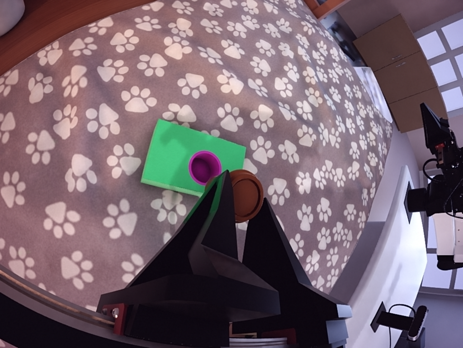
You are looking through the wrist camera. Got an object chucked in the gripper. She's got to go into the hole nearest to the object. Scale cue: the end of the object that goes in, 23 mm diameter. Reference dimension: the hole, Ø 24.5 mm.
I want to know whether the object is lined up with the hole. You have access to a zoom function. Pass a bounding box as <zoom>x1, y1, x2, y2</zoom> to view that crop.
<zoom>150, 130, 270, 250</zoom>
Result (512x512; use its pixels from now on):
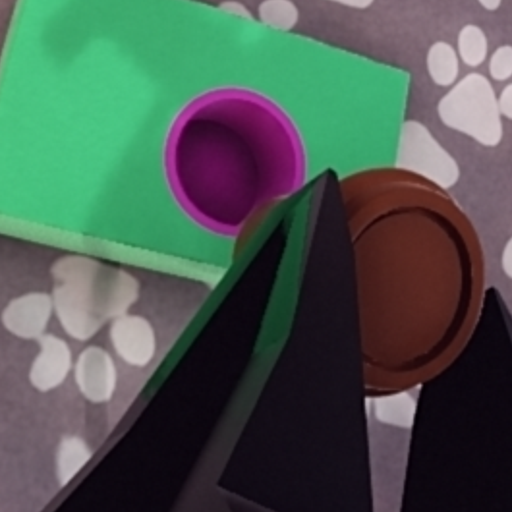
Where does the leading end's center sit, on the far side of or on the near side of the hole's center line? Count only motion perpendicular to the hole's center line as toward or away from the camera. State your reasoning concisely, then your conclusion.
Leading end at [285, 257], hole at [237, 161]
Gap along the axis ≈ 30.1 mm
Pushed straight in, it lands at [221, 268]
Its miss has a component of 47.6 px to the near side
Scale that way ≈ 4.98 px/mm
Offset = 47.6 / 4.98 = 9.6 mm
Answer: Near side
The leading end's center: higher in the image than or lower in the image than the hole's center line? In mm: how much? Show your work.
Leading end at [285, 257], hole at [237, 161]
Gap along the axis ≈ 30.1 mm
Pushed straight in, it lands at [221, 268]
Its miss has a component of 97.3 px toward the bottom of the picture
Scale that way ≈ 5.35 px/mm
Offset = 97.3 / 5.35 = 18.2 mm
Answer: Lower, 18.2 mm
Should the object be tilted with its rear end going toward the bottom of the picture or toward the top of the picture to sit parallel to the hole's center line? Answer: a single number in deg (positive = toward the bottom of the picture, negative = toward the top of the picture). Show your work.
Leading end at [285, 257]
30 mm back along its center line: [398, 287]
If it were straight, that would be at [379, 241]
The difference has a component of 50.8 px toward the bottom of the picture
At about 7.79 px/mm, that's 50.8 / 7.79 = 6.5 mm
Its rear end leans asin(6.5 / 30) = 13° that way, so its leading end points toward the top of the picture
Answer: -13
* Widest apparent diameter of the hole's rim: 129 px
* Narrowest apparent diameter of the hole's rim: 119 px
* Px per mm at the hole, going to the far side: 4.9
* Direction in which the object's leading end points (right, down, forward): [-0.54, -0.06, 0.84]
